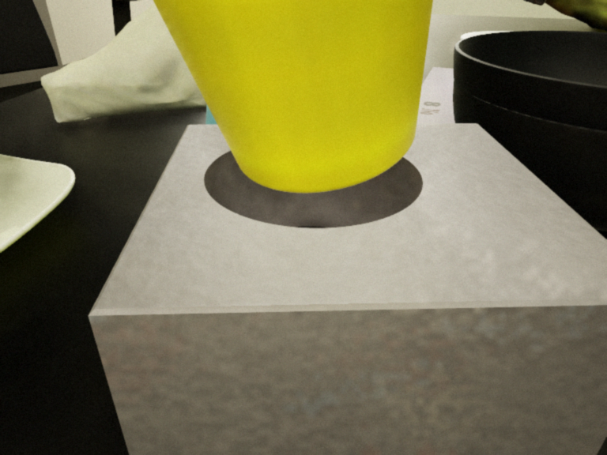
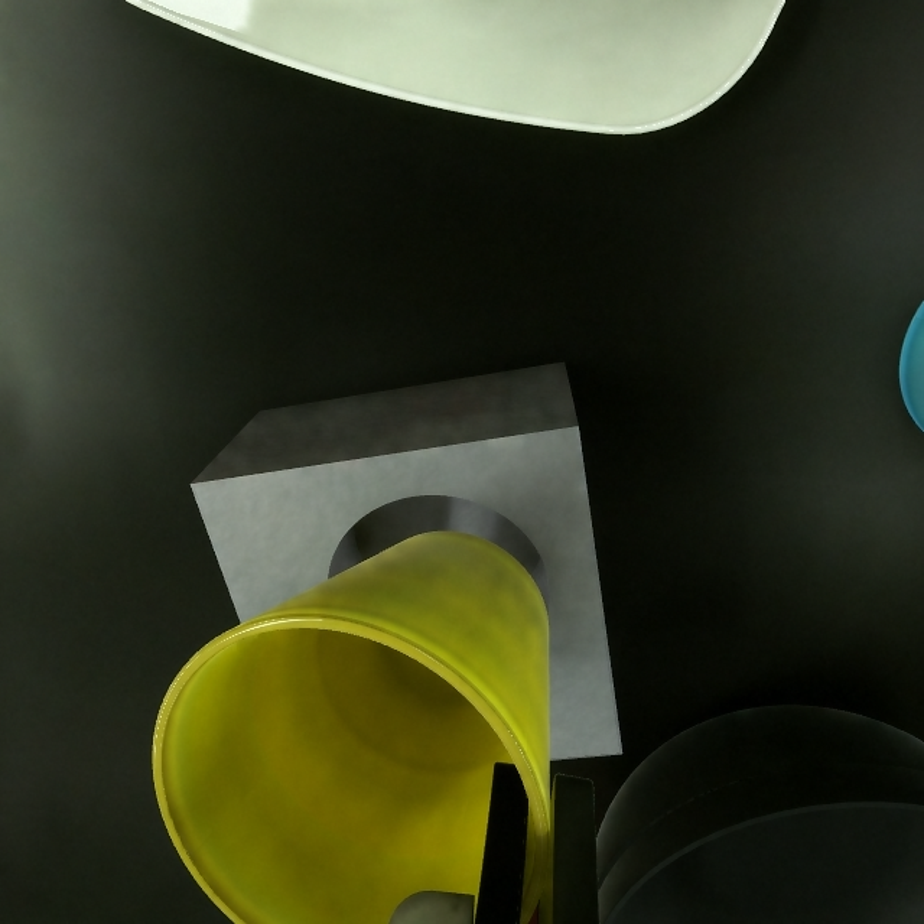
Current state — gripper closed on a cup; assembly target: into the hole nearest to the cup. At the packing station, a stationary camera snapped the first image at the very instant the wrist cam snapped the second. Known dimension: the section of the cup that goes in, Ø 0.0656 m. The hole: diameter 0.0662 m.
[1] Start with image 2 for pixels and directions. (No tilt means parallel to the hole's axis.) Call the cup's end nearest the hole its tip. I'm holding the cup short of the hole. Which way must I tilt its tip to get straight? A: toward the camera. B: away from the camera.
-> A
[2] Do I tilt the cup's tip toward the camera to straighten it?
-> Yes.
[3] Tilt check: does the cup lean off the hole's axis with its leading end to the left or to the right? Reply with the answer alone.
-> Right
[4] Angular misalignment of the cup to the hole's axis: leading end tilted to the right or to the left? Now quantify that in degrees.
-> 12° right
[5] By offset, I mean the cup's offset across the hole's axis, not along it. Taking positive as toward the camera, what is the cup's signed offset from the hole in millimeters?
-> -1.9 mm
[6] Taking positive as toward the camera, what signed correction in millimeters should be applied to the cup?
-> +1.9 mm
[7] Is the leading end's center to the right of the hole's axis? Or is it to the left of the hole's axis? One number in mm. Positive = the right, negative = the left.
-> 6.0
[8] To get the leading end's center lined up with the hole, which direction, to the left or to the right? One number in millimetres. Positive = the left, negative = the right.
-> 6.0
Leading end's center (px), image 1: (324, 141)
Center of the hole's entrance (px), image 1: (313, 172)
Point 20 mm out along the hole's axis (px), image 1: (314, 108)
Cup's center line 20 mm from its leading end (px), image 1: (313, 80)
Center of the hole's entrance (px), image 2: (437, 594)
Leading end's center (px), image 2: (454, 619)
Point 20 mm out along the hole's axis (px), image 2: (430, 636)
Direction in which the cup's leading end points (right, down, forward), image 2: [0.25, -0.23, 0.94]
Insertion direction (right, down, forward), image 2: [0.07, -0.40, 0.91]
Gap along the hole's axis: 8.1 mm
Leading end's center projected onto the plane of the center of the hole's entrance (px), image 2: (456, 603)
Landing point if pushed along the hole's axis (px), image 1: (323, 166)
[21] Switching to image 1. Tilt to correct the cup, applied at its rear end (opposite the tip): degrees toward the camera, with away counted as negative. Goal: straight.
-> -10°
